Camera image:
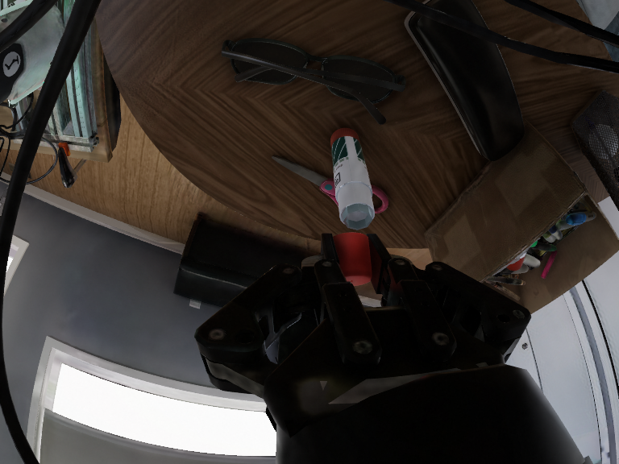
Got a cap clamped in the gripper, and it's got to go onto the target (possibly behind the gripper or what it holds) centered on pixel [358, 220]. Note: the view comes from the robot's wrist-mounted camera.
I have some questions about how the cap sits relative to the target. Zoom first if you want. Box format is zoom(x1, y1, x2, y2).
zoom(300, 190, 400, 290)
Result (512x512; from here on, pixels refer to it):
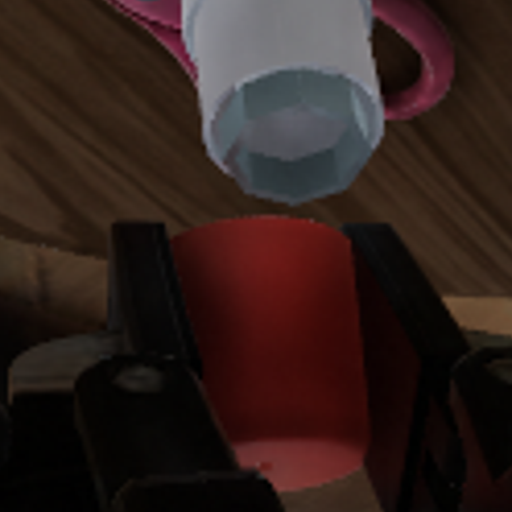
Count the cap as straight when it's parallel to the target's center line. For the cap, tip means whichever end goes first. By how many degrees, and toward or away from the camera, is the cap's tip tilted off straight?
13 degrees, toward the camera.
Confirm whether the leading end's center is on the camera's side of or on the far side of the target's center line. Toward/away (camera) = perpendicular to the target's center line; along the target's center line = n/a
Far side
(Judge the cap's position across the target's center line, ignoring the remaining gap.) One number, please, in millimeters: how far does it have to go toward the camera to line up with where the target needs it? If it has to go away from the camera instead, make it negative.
+6 mm
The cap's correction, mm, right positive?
8 mm
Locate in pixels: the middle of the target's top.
(298, 156)
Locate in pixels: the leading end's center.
(250, 262)
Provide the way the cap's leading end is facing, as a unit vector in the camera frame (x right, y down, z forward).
[-0.02, -0.89, 0.45]
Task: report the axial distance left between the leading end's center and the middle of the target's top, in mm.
11 mm
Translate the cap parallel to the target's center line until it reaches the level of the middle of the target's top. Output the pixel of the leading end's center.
(243, 196)
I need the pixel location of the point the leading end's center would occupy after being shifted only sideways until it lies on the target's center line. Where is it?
(307, 223)
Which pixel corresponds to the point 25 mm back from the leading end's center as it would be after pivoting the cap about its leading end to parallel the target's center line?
(266, 435)
